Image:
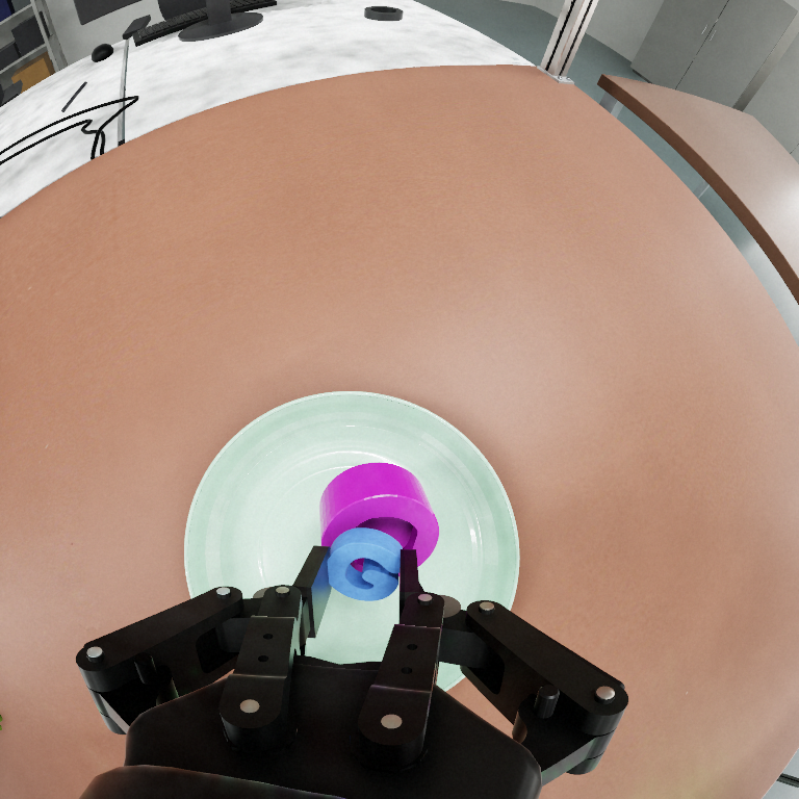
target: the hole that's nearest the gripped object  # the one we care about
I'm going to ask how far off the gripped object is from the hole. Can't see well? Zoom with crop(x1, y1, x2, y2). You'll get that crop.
crop(250, 430, 450, 630)
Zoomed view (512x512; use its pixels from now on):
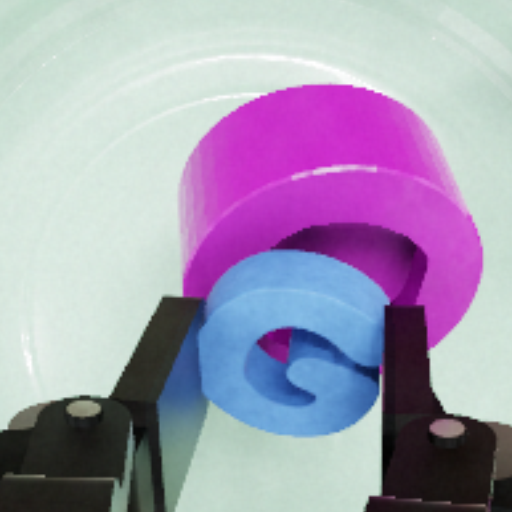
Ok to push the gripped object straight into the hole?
No. Swing the gripped object's back end 10° right and 11° away from the camera, pivoting on its leading end. Shift the gripped object 8 mm right and 1 mm away from the camera. Then slide it straight in.
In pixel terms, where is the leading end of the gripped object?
(296,322)
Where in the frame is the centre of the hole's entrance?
(336,289)
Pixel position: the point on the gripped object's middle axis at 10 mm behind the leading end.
(291,358)
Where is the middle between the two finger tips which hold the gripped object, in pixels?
(294,354)
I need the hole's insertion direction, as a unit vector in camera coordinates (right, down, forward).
[-0.20, -0.38, 0.90]
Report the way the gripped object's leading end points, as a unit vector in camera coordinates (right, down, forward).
[0.00, -0.22, 0.97]
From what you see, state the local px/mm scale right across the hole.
5.6
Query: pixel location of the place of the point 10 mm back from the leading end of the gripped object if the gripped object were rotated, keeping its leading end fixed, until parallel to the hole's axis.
(304,364)
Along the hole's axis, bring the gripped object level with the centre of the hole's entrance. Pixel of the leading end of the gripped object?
(290,292)
